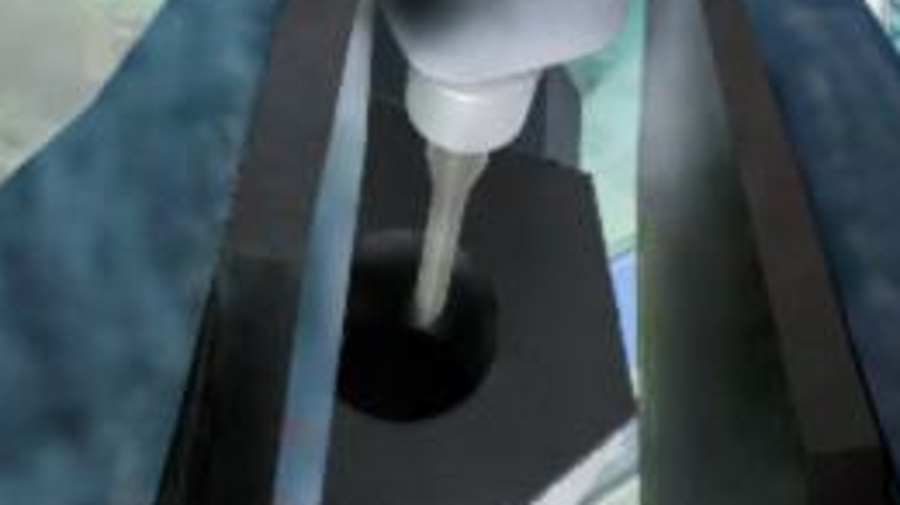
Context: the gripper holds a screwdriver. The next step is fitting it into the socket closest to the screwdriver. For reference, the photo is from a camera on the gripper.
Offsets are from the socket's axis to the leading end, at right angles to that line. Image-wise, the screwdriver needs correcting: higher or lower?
Higher
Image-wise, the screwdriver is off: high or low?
Low
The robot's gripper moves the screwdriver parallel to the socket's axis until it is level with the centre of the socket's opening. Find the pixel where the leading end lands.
(424, 335)
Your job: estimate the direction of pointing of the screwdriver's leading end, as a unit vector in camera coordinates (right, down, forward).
[-0.06, 0.60, 0.80]
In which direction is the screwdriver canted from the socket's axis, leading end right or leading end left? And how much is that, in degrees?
Left, 4.1°
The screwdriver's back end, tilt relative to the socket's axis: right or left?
Right
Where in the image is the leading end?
(427, 316)
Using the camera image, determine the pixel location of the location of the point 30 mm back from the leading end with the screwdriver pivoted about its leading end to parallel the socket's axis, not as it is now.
(441, 215)
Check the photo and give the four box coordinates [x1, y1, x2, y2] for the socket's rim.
[305, 229, 500, 421]
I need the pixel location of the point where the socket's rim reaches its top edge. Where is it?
(401, 229)
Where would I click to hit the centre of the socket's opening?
(402, 324)
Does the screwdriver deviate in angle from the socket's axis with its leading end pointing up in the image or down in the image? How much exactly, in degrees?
Down, 19.1°
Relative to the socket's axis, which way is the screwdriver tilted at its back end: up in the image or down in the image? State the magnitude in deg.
Up, 19.1°
